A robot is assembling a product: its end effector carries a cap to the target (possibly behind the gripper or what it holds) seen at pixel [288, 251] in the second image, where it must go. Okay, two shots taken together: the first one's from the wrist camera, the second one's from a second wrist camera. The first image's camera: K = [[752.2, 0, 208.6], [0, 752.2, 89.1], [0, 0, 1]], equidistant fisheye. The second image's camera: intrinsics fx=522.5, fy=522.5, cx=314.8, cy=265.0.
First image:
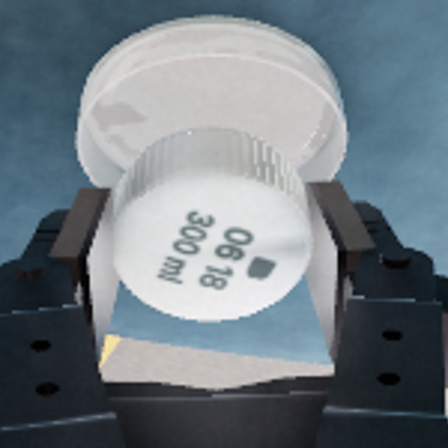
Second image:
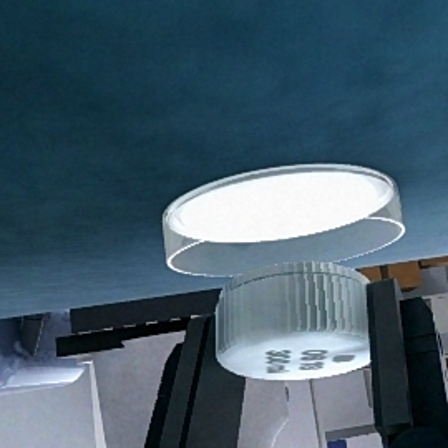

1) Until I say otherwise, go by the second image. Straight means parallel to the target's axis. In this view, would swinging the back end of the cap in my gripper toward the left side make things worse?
Yes
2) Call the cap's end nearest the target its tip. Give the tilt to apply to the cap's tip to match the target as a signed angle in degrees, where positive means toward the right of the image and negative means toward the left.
-4.5°
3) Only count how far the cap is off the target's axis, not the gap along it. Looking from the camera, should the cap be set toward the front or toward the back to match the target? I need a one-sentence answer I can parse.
It should be set toward the front.
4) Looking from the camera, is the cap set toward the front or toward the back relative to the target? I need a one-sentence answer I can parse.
It is set toward the back.
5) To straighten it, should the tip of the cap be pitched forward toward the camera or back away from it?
The tip should be pitched forward toward the camera.
